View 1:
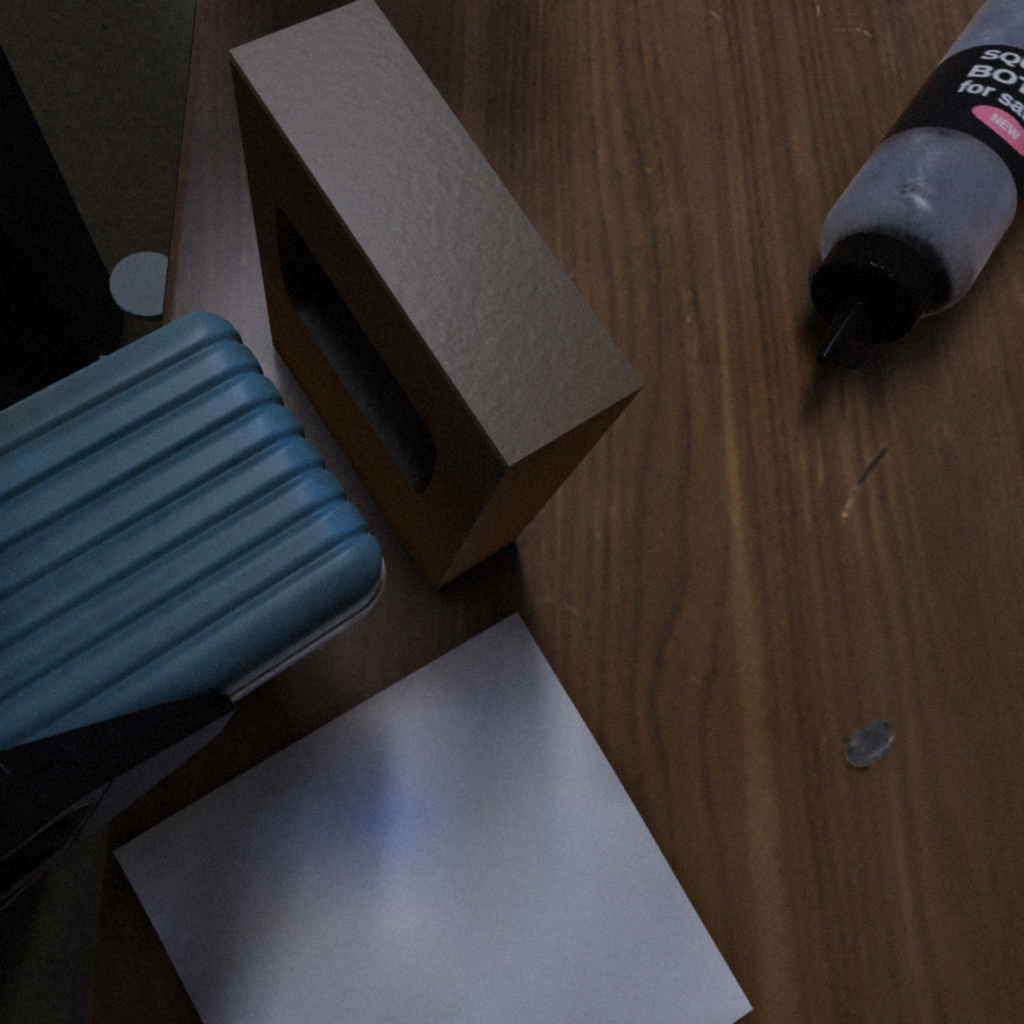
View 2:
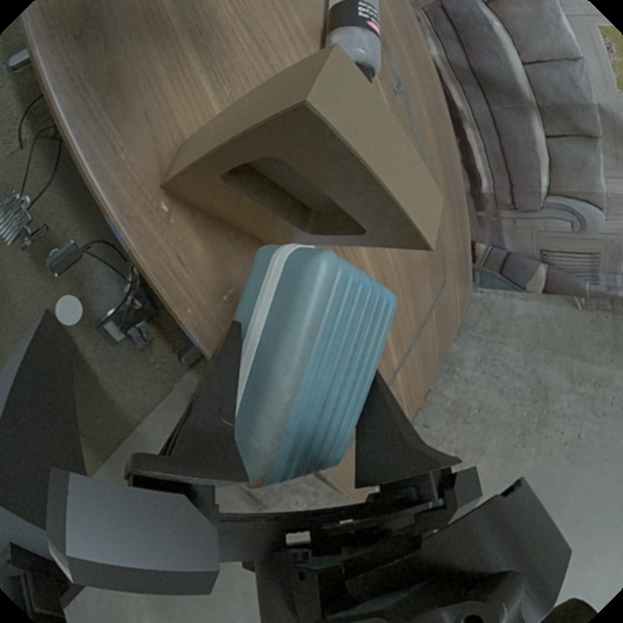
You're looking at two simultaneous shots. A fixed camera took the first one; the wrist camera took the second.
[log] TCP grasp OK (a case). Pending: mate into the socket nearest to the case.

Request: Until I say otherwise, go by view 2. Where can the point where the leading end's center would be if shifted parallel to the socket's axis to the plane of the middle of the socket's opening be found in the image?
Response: (349, 223)
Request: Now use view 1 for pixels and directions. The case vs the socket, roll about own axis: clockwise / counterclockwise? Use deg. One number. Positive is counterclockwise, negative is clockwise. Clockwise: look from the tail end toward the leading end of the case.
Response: -1
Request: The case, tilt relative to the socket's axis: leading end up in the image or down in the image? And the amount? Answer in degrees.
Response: 2° up
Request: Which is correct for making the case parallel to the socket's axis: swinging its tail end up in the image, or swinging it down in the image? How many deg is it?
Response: 2° up
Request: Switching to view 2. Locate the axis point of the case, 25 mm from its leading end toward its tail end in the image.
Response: (321, 312)
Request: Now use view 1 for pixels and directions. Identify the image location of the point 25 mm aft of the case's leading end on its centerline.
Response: (221, 511)
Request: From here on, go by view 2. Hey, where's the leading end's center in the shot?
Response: (336, 266)
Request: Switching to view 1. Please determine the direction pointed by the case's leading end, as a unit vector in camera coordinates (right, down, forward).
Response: [0.81, -0.53, 0.26]
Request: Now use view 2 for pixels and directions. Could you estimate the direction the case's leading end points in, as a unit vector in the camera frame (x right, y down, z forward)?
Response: [0.31, -0.95, 0.03]
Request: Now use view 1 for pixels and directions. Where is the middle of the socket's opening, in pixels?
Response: (353, 360)
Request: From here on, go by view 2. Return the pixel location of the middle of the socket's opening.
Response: (295, 204)
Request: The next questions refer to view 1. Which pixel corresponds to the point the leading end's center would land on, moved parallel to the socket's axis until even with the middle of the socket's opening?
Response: (405, 405)
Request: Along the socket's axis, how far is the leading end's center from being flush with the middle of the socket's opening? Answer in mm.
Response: 25.2 mm
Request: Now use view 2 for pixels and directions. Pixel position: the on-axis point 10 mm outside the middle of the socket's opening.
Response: (289, 220)
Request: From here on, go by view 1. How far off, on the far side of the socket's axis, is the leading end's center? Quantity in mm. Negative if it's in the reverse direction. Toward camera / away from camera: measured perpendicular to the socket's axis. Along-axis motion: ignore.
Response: -25.6
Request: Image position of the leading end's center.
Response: (315, 455)
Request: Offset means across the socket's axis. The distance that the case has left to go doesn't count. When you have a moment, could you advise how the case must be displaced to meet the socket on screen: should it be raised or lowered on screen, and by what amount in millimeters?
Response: Raised, 16.2 mm
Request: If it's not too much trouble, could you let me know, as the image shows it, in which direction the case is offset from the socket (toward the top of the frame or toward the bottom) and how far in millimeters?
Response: Toward the bottom of the frame, 16.2 mm
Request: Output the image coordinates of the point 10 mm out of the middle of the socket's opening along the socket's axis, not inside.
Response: (320, 377)
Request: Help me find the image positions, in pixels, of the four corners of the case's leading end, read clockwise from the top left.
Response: (232, 312), (392, 550), (387, 578), (252, 377)
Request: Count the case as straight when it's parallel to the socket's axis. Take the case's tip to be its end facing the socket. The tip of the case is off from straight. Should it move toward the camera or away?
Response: away
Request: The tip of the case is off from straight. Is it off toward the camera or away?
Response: toward
